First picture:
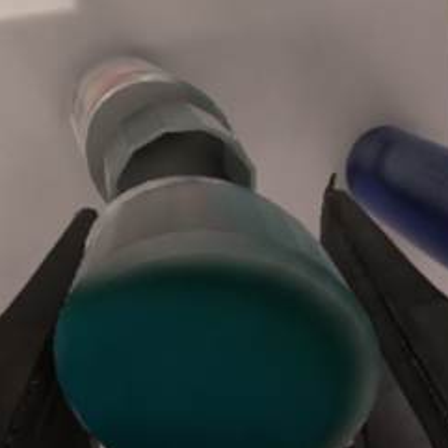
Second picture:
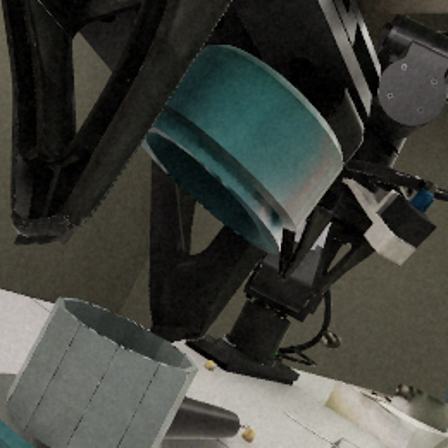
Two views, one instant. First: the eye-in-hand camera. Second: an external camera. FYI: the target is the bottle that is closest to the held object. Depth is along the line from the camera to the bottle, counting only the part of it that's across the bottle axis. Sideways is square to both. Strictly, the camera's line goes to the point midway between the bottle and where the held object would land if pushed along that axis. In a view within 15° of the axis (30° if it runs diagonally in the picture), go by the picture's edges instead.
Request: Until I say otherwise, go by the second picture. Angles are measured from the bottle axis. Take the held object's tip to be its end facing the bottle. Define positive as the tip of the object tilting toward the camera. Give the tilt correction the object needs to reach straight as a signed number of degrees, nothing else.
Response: -6
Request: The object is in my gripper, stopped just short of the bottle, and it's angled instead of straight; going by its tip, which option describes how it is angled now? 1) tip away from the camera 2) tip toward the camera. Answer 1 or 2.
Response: 2
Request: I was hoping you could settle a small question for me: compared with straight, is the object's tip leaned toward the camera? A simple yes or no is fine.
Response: Yes
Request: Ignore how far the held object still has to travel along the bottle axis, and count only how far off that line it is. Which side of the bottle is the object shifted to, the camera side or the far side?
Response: The far side, 5.7 mm.
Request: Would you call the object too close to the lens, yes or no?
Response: No
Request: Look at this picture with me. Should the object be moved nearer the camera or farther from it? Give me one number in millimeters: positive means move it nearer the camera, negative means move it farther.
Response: +5.7 mm
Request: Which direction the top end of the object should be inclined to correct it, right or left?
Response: It should be inclined to the left.
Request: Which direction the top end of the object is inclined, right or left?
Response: It is inclined to the right.
